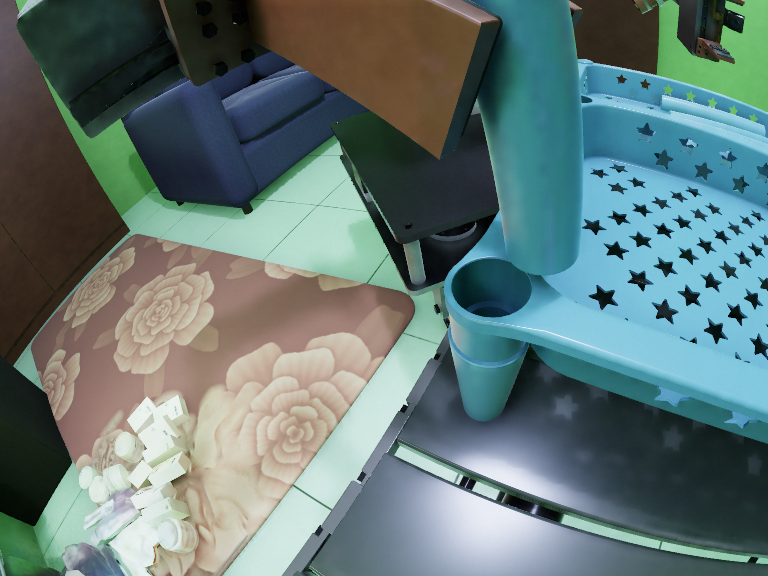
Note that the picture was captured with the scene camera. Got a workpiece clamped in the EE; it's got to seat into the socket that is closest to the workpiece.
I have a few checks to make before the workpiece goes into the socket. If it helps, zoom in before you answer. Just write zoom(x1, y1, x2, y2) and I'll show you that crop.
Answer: zoom(318, 0, 768, 450)
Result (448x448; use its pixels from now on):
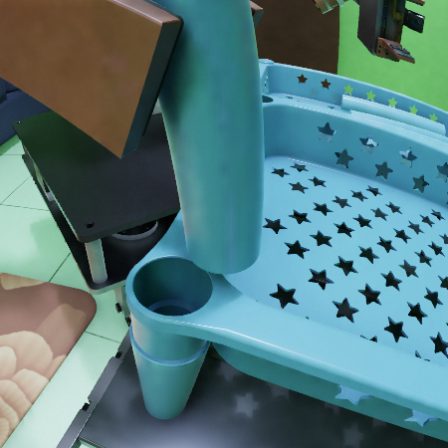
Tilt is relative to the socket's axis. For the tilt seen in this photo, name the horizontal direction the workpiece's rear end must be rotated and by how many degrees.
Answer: Right, 7°
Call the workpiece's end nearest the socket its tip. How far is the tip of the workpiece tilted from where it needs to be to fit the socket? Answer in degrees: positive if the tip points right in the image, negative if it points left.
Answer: +7°
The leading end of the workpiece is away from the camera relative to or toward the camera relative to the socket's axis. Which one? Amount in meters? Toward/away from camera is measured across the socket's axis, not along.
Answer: Away, 0.0062 m
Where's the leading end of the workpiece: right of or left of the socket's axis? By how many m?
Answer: Right, 0.0116 m
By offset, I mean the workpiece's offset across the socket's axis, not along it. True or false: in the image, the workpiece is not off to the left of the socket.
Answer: True
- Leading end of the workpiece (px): (223, 251)
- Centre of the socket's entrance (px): (173, 283)
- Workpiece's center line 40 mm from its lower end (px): (207, 78)
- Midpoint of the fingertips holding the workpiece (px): (194, 73)
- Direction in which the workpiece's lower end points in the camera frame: [0.31, 0.69, 0.65]
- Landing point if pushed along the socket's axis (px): (221, 269)
